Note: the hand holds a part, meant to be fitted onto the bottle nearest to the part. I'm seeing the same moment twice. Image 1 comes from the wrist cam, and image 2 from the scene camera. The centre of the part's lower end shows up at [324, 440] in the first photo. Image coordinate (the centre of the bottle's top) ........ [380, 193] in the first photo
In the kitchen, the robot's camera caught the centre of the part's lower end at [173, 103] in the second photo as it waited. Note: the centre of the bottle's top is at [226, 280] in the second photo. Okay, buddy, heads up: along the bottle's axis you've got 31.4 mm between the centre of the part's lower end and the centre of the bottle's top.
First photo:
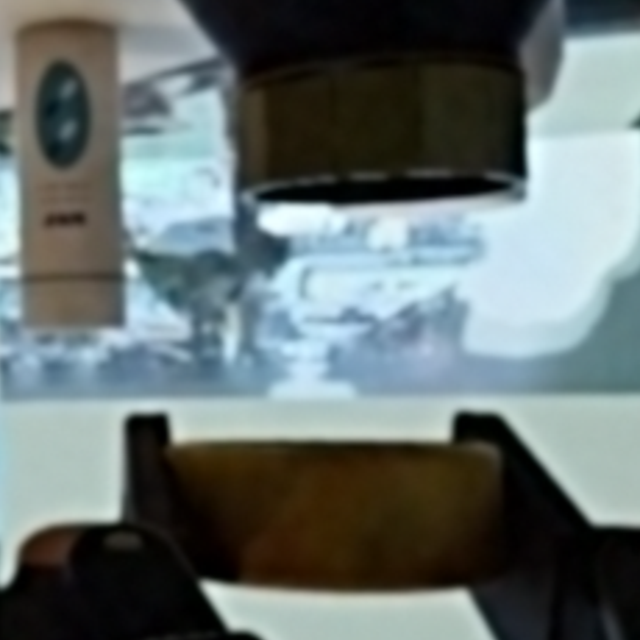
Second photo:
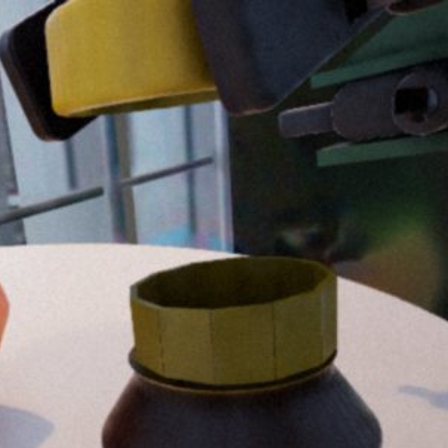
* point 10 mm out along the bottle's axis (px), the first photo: [383, 271]
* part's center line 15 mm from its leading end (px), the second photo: [168, 8]
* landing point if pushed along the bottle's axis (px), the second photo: [186, 277]
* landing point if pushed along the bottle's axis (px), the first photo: [314, 196]

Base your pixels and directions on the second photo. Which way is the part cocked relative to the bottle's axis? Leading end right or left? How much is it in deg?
left, 1 degree

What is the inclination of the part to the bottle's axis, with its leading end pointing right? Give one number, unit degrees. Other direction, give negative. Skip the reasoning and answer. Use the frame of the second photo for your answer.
-1

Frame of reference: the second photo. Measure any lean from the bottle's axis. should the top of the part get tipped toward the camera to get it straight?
yes

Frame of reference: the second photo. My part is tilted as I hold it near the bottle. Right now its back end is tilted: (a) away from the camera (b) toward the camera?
a

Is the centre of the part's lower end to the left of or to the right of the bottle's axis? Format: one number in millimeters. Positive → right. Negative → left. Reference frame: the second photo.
-7.1

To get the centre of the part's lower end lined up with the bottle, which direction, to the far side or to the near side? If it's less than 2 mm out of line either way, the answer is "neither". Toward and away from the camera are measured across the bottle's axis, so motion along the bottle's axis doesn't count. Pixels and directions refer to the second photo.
near side

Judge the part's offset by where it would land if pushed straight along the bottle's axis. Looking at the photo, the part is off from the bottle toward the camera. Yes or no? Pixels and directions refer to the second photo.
No
